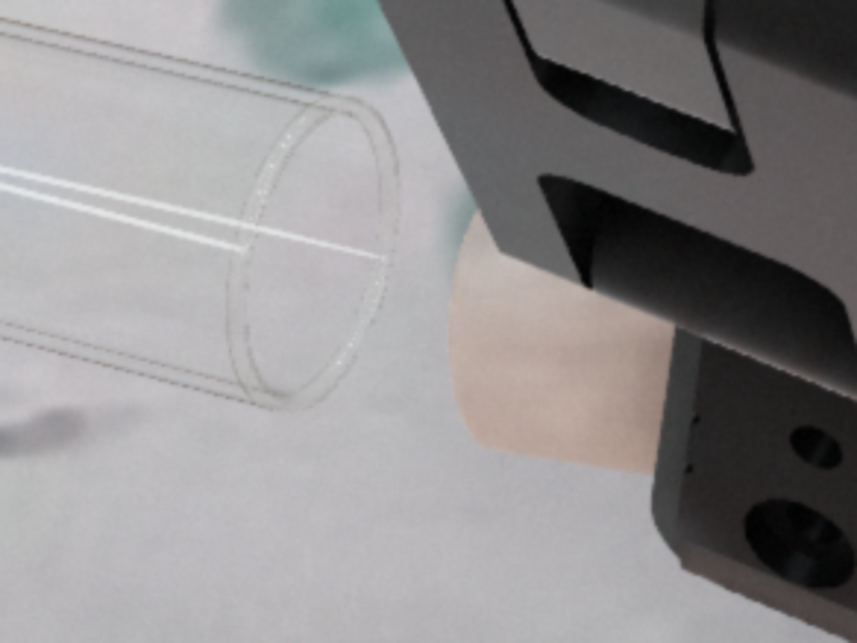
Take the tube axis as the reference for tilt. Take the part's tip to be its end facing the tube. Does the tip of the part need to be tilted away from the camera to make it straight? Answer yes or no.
yes
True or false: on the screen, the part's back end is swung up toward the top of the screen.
True
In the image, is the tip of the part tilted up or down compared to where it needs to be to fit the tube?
down
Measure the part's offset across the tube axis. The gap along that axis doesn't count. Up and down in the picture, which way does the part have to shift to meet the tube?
Up
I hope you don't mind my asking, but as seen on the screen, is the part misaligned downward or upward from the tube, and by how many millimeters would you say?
Downward, 1.0 mm
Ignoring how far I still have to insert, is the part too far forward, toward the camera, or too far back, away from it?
It's too far back.
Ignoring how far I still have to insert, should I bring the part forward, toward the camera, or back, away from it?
I should bring it forward.
